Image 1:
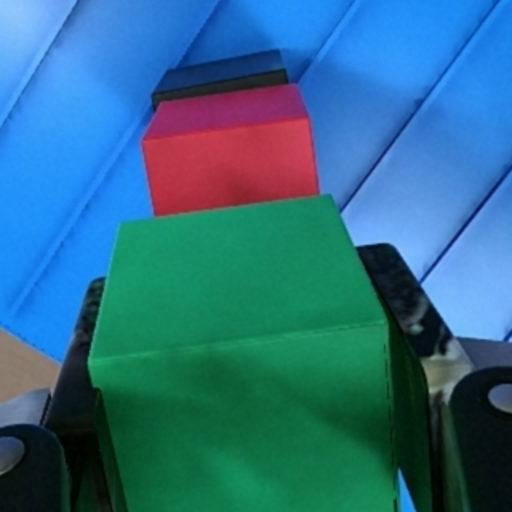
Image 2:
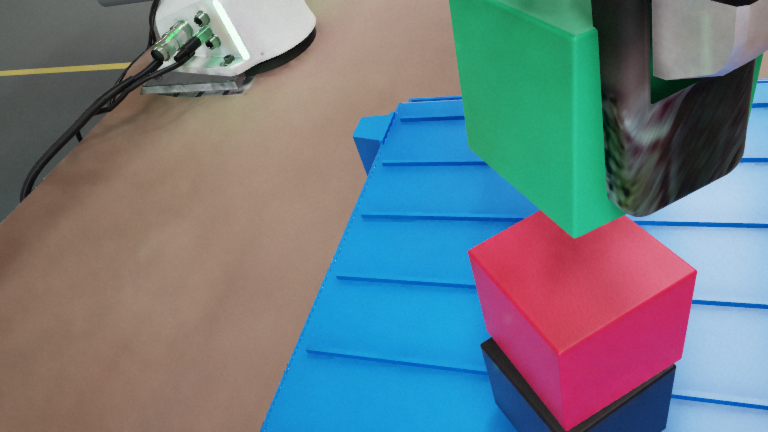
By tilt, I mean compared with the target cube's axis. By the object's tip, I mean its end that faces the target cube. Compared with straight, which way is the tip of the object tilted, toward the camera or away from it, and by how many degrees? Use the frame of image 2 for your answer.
Toward the camera, 6°

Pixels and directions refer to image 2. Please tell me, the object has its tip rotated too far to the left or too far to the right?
Too far to the left.

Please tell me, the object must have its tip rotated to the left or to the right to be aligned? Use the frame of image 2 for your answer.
To the right.

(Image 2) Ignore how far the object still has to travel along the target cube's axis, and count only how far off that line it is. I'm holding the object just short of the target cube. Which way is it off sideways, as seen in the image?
Right.

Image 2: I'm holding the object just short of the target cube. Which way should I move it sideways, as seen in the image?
Left.

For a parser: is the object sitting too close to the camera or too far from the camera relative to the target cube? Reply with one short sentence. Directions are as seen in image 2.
It is too far from the camera.

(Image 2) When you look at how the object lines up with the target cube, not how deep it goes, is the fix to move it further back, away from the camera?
No
